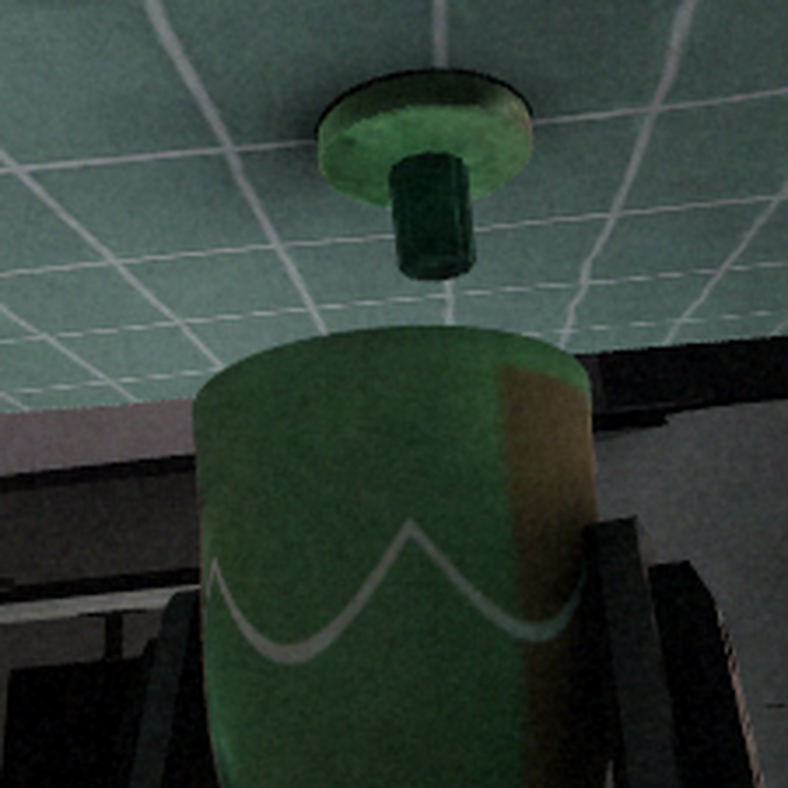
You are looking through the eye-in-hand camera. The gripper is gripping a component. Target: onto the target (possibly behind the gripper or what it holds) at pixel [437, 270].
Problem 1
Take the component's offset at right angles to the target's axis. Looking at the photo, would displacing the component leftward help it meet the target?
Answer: No
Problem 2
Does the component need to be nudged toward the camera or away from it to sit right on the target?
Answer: Away from it
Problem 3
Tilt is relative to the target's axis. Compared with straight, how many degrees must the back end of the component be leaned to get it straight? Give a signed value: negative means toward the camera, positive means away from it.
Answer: +5.8°
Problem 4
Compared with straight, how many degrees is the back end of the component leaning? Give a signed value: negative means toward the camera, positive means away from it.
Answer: -5.8°
